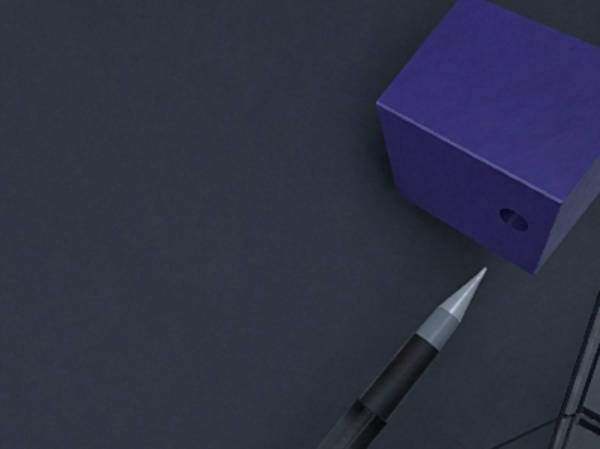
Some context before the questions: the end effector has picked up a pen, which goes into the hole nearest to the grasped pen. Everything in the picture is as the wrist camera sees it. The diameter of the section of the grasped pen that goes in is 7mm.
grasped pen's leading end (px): (485, 268)
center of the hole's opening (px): (513, 220)
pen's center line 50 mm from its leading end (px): (362, 422)
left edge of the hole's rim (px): (499, 210)
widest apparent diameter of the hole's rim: 34 px
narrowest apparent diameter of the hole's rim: 15 px
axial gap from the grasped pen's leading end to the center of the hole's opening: 1.72 cm
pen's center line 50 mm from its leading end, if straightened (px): (363, 424)
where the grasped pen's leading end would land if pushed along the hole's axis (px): (527, 215)
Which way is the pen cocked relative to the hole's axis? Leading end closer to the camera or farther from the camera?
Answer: closer
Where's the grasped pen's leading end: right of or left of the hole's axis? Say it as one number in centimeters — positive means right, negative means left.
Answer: 0.20
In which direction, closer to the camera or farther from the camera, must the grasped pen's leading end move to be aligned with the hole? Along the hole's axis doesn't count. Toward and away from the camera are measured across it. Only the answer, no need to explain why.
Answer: farther
